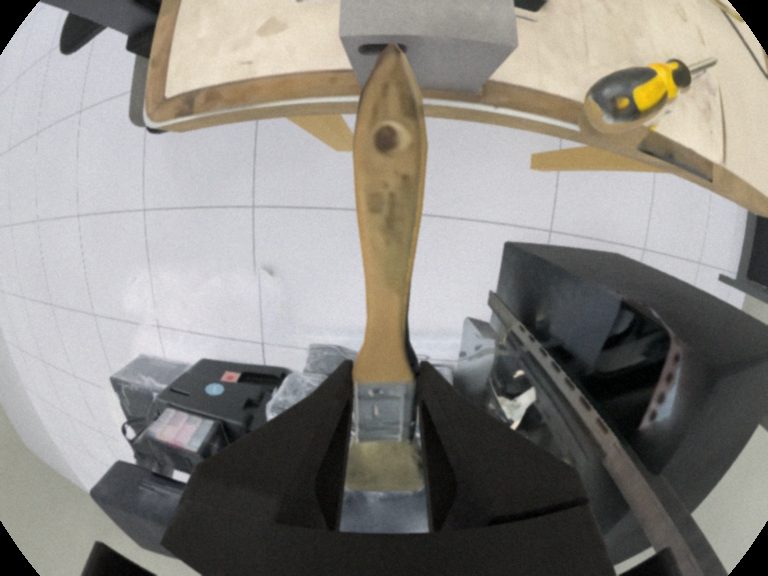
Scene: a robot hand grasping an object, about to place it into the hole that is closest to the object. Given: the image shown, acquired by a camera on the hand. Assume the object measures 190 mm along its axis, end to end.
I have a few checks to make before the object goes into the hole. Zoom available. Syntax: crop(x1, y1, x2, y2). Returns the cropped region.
crop(300, 0, 500, 200)
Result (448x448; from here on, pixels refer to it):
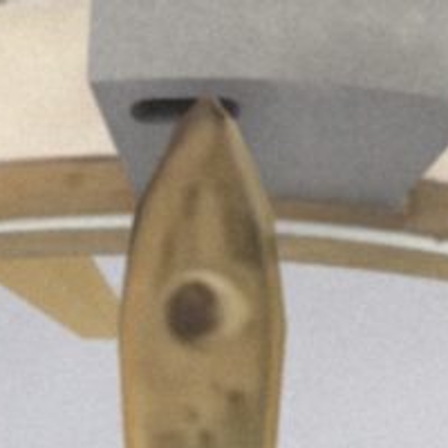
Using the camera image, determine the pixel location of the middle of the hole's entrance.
[185, 111]
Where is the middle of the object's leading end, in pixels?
[206, 102]
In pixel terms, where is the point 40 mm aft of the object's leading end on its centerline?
[203, 364]
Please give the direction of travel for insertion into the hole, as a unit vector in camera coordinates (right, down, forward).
[0.01, -0.95, -0.32]
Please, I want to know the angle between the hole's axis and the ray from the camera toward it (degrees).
65°
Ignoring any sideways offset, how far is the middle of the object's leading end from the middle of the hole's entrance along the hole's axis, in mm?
2.2 mm
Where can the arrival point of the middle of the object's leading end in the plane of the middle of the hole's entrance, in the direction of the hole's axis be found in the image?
[206, 89]
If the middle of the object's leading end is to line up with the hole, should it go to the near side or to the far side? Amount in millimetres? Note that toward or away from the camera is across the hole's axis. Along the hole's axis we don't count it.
far side, 8.1 mm
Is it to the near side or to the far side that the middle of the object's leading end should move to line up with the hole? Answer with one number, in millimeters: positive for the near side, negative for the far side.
-8.1
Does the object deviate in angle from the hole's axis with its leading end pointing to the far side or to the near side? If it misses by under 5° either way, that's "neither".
neither
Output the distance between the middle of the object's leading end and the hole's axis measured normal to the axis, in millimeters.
8.6 mm
